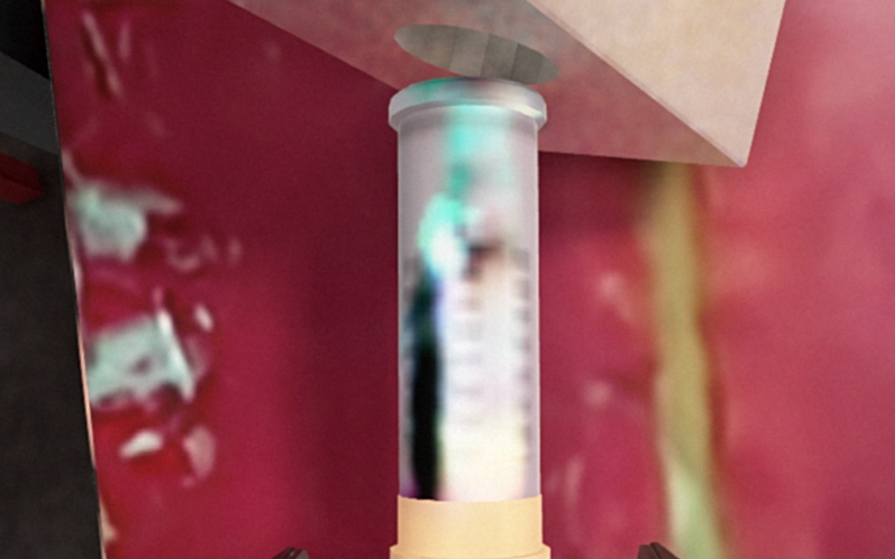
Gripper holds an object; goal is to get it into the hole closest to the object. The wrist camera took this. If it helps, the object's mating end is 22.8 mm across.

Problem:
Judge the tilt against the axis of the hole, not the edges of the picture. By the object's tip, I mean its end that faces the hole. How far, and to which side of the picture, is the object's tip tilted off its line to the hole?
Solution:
13° to the left
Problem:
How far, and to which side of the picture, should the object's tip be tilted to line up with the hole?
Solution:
13° to the right
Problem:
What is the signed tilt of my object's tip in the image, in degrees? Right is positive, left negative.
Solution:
-13°
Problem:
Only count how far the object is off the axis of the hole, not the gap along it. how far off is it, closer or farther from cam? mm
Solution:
farther, 5.7 mm
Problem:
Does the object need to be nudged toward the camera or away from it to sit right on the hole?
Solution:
Toward it
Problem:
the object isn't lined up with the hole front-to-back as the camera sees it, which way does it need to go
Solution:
forward, toward the camera
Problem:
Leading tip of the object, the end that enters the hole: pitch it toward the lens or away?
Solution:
Toward the lens
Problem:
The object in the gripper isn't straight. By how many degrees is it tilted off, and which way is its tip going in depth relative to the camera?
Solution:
5°, tip away from the camera
